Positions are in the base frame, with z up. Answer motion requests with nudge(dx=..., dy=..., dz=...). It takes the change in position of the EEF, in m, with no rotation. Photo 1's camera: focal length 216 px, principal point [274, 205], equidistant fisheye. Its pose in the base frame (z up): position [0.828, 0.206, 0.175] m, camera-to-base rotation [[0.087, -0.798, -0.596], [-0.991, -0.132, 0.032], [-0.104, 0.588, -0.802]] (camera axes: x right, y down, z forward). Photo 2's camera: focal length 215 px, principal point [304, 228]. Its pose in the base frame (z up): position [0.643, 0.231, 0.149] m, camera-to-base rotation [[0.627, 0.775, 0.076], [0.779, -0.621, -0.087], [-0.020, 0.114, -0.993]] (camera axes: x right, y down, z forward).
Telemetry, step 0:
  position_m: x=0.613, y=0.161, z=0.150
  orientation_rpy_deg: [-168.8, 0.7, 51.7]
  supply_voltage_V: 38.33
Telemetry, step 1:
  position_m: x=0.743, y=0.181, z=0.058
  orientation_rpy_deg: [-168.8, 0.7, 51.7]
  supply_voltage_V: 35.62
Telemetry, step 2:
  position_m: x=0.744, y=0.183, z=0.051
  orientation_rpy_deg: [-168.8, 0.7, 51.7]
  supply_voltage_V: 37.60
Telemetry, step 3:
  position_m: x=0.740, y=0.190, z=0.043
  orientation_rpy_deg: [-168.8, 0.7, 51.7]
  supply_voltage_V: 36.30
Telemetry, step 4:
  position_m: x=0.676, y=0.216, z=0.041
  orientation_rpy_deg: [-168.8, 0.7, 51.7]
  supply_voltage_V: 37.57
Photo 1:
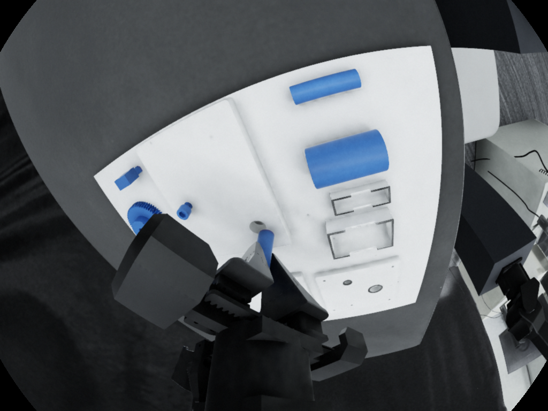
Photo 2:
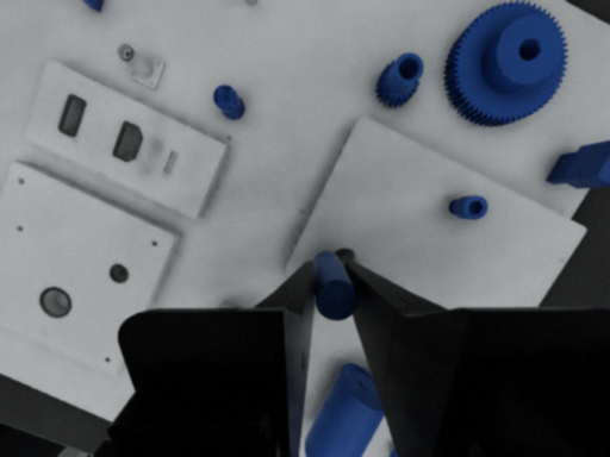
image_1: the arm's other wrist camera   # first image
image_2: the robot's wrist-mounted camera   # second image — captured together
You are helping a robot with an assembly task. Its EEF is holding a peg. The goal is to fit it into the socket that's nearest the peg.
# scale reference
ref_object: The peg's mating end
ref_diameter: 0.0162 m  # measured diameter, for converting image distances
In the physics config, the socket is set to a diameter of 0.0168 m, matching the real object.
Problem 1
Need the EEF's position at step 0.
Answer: x=0.613, y=0.161, z=0.150
